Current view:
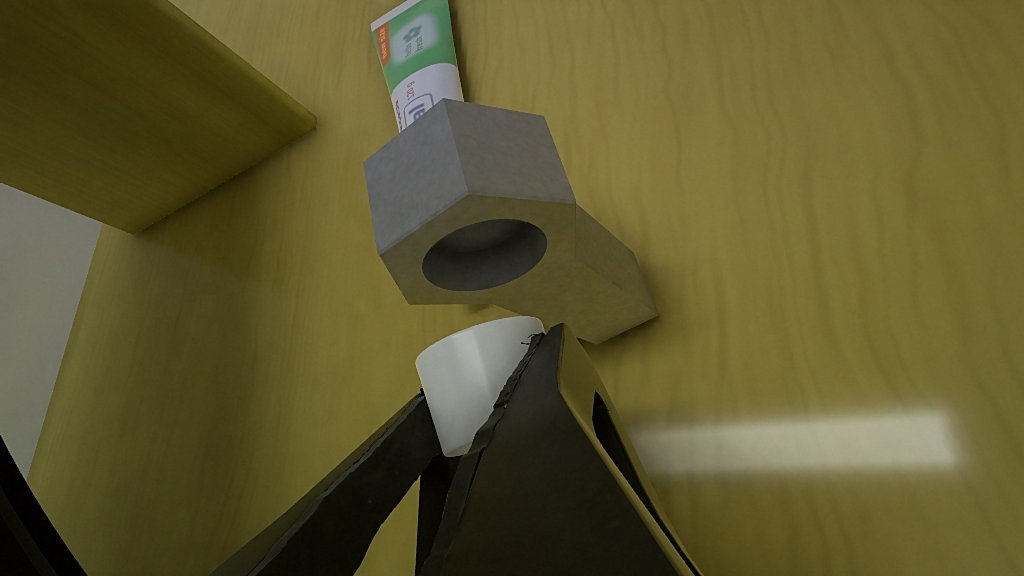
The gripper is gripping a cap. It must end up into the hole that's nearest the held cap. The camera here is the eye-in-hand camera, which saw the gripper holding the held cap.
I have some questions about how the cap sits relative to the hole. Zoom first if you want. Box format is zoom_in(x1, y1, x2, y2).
zoom_in(330, 200, 620, 490)
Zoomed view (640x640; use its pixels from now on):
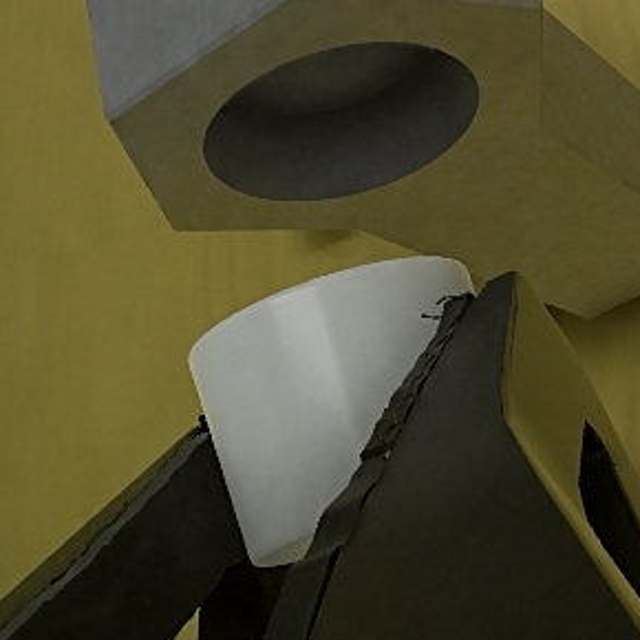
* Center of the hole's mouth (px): [343, 128]
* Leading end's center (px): [329, 315]
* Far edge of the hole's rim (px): [357, 193]
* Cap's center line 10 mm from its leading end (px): [364, 424]
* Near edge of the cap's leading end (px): [317, 275]
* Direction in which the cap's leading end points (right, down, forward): [-0.32, -0.89, 0.33]
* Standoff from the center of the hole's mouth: 18 mm
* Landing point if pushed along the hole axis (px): [287, 140]
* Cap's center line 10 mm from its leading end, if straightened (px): [355, 423]

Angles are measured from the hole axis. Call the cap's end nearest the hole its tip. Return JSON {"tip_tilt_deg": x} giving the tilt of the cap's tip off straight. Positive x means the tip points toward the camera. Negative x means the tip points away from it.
{"tip_tilt_deg": 8}

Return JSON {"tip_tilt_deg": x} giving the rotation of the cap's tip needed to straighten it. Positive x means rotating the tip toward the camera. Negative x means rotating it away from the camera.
{"tip_tilt_deg": -8}

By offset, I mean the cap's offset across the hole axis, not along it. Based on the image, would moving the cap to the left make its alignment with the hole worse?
Yes

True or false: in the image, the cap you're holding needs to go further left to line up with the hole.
False

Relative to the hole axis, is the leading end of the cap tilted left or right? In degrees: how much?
Left, 4 degrees

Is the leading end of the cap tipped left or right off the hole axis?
Left
